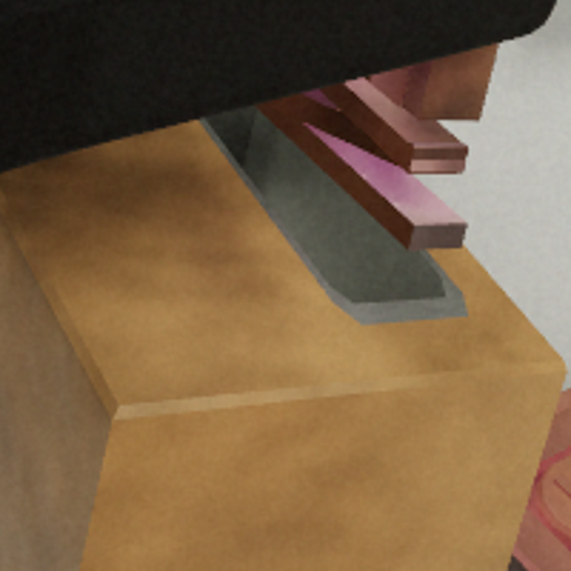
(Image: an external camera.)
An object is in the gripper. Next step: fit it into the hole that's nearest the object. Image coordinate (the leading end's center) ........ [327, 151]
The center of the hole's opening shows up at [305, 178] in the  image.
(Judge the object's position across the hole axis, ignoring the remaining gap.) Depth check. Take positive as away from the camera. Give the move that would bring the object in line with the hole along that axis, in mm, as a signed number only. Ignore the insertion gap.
+11
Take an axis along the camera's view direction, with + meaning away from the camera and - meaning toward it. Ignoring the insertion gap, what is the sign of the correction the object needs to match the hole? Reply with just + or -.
+
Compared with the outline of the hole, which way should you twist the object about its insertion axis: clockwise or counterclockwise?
Twist it clockwise.
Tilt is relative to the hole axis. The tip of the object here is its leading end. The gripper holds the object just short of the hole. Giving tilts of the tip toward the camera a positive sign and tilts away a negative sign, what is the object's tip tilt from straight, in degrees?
+5°
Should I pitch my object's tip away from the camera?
Yes.
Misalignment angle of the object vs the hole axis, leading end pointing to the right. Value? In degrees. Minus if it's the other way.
1
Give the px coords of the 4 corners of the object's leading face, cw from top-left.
[212, 67], [262, 69], [461, 248], [406, 250]
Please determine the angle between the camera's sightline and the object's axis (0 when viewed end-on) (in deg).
69°
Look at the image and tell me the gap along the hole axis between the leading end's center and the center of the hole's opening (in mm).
8 mm
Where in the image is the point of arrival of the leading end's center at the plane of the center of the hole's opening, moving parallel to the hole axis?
[304, 247]
